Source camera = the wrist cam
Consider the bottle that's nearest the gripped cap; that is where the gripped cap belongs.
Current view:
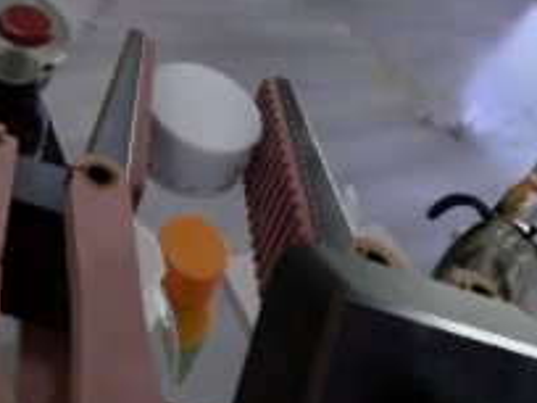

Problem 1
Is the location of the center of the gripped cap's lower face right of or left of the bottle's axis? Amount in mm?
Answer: Right, 2.8 mm
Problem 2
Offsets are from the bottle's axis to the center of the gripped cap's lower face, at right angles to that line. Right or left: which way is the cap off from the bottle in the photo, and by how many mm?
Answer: Right, 2.8 mm
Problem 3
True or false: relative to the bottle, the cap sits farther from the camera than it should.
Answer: True
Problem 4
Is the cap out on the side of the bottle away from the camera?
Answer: Yes
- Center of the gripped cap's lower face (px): [183, 147]
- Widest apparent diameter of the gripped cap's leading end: 125 px
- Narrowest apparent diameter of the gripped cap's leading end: 84 px
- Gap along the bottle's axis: 35.1 mm
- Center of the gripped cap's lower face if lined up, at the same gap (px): [164, 161]
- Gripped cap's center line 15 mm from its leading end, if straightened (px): [205, 103]
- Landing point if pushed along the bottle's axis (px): [140, 238]
